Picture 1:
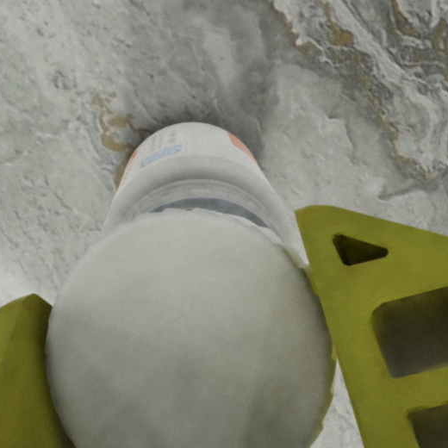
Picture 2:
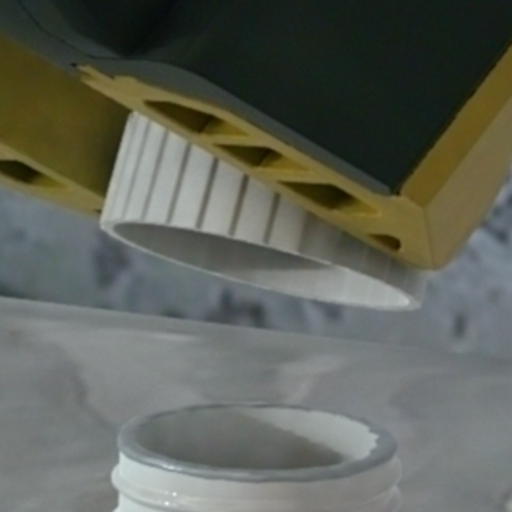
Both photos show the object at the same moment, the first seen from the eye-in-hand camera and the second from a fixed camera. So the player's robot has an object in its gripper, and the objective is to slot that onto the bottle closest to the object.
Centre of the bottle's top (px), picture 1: (199, 286)
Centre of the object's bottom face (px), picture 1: (203, 341)
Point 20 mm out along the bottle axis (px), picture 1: (203, 334)
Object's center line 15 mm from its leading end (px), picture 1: (180, 357)
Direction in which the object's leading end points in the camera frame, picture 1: [0.26, 0.08, 0.96]
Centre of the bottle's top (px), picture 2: (257, 436)
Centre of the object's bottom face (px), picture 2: (260, 265)
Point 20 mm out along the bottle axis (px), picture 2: (261, 282)
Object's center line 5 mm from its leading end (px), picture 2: (270, 227)
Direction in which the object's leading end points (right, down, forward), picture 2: [-0.24, 0.96, -0.12]
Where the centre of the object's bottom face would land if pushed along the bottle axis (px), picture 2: (255, 436)
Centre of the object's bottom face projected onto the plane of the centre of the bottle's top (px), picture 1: (199, 287)
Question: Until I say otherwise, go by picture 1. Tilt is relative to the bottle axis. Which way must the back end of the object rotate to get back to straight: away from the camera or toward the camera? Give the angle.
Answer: Away from the camera, 20.5°
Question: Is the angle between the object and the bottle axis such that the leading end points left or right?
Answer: Right
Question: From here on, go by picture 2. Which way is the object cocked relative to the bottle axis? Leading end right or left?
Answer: Left
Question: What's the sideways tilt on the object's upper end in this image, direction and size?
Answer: Right, 12.7°
